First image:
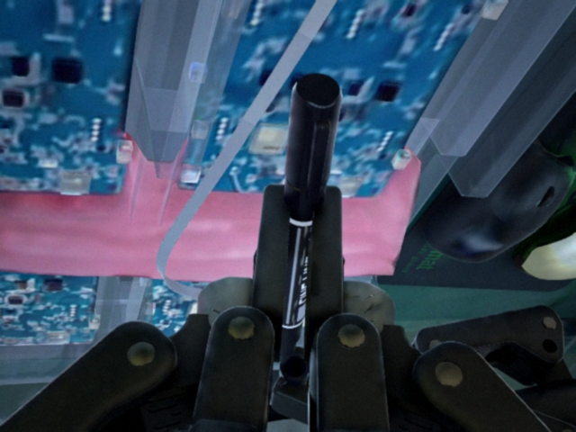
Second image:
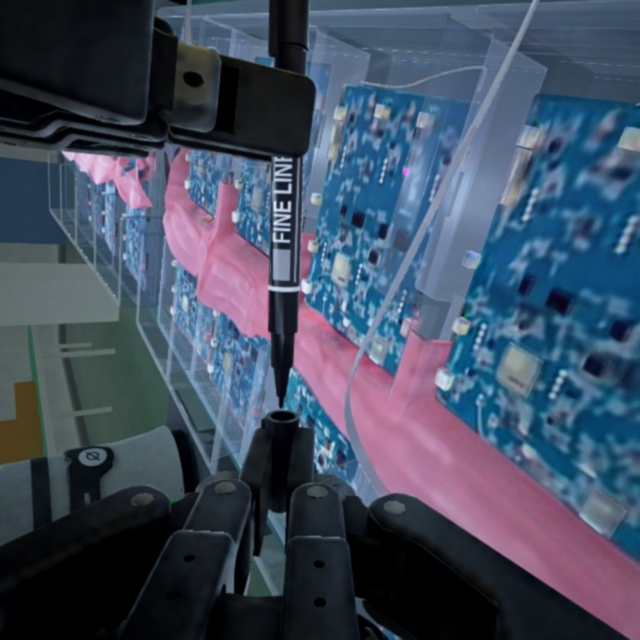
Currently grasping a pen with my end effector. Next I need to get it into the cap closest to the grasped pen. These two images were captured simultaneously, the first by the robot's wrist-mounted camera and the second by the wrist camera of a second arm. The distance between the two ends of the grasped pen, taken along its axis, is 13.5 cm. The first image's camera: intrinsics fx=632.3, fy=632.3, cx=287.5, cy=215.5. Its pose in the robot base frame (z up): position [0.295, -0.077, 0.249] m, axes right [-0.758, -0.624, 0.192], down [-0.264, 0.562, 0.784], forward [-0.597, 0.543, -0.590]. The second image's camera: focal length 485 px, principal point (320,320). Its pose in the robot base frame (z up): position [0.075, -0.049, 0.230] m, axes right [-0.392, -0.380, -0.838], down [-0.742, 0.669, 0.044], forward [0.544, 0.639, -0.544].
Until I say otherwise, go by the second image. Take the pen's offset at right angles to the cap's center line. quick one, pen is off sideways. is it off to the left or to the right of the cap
to the left
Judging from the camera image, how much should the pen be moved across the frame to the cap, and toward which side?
0.8 mm toward the right
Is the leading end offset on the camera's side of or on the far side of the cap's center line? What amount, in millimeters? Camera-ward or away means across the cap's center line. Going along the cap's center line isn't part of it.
4.4 mm to the far side
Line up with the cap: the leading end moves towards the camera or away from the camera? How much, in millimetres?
4.4 mm towards
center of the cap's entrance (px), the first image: (294,366)
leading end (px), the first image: (282,363)
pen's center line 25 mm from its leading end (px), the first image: (286,334)
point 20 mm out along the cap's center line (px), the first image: (298,343)
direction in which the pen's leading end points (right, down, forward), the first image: [-0.06, 0.58, 0.81]
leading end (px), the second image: (280,408)
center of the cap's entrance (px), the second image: (283,416)
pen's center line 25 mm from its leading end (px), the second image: (282,335)
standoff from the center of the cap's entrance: 0.8 mm
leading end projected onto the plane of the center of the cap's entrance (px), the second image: (280,410)
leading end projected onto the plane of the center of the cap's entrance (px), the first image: (282,364)
